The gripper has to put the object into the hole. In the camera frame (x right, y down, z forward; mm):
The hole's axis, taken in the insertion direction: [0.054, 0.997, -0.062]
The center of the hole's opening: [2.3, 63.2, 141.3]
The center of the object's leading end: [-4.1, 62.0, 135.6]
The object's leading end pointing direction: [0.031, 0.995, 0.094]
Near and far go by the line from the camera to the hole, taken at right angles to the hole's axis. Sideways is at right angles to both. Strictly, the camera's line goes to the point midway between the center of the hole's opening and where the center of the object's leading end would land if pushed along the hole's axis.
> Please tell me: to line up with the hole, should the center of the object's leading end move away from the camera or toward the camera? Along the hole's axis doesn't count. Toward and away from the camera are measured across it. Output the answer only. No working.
Away
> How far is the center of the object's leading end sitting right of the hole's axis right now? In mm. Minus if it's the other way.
-7
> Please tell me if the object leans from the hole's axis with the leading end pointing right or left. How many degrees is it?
Left, 1°
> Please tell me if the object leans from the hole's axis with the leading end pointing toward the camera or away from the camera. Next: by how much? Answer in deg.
Away, 9°
